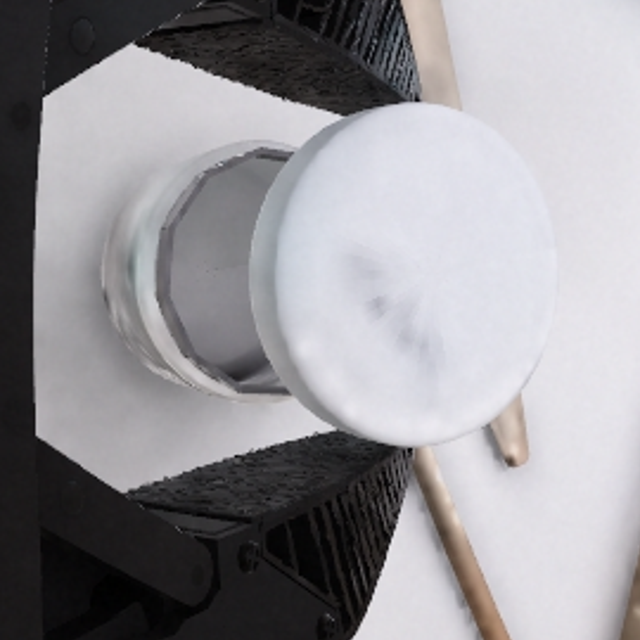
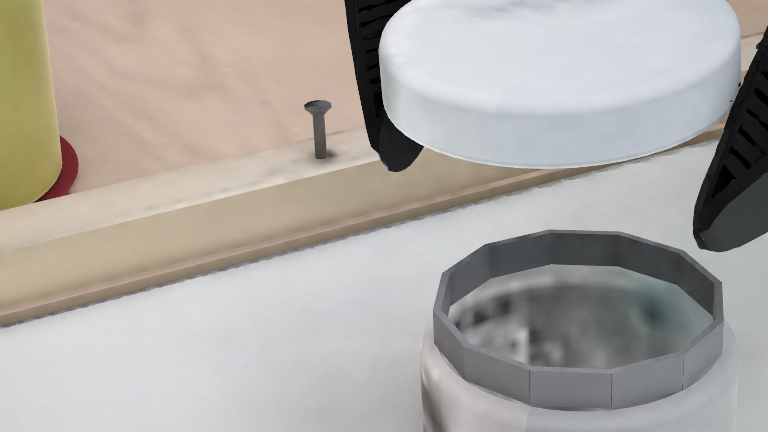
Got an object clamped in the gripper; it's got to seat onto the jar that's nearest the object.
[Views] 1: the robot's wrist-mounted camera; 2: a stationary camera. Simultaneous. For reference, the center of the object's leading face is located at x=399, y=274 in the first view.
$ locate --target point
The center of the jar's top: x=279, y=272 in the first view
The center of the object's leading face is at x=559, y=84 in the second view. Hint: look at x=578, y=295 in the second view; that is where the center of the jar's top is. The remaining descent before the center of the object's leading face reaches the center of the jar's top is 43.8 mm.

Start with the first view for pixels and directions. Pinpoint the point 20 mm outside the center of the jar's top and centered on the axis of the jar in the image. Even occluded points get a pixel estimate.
x=315, y=272
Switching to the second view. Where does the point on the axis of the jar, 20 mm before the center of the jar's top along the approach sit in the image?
x=579, y=197
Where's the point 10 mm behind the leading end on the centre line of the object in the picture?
x=557, y=29
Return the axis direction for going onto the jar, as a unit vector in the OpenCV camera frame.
[0.04, 0.89, 0.45]
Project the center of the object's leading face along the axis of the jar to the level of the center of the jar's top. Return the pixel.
x=558, y=310
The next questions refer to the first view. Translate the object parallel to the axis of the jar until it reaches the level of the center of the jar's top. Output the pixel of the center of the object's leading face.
x=306, y=274
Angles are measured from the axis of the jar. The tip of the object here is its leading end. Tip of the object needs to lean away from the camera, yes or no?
Yes
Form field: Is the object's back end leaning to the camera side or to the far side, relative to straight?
The back end leans 4° to the far side.
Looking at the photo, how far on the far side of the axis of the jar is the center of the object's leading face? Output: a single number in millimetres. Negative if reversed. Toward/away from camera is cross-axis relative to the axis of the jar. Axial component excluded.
6.5
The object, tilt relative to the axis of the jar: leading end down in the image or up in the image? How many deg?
1 degree up
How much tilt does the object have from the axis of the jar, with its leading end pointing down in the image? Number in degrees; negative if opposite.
-1
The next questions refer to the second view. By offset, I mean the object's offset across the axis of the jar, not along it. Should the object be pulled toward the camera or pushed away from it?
pushed
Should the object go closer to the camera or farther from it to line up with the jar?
Farther
